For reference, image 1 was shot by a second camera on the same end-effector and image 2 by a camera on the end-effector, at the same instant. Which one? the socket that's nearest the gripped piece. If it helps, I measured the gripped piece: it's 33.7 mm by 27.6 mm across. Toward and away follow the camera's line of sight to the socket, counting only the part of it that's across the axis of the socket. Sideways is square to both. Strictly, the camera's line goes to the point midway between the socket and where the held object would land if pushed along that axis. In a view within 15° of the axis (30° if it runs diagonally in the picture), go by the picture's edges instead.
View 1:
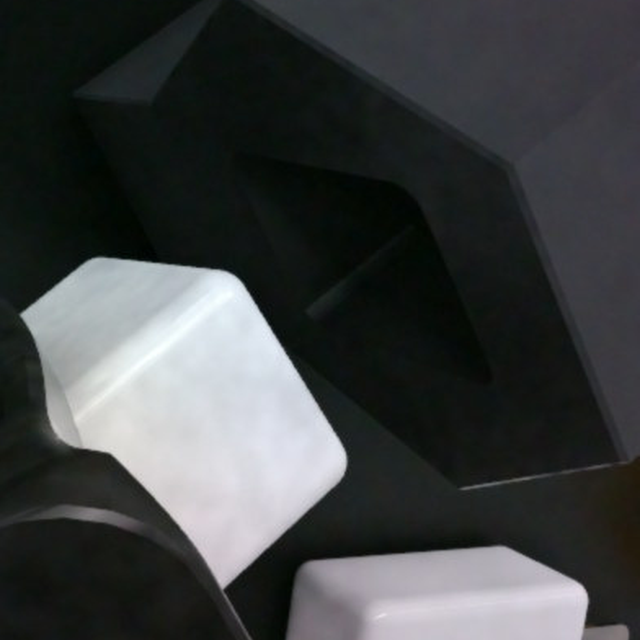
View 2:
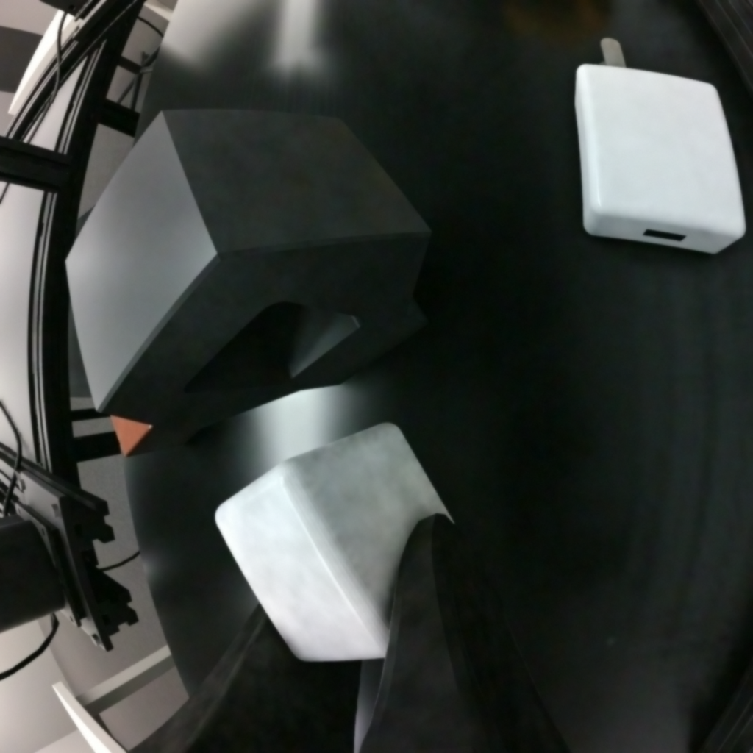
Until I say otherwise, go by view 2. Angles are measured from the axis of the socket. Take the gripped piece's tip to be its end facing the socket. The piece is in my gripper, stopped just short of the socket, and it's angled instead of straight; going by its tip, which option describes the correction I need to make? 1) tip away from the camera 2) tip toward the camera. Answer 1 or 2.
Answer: 2
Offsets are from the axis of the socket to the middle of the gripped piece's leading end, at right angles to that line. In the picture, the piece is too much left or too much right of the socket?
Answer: Too much left
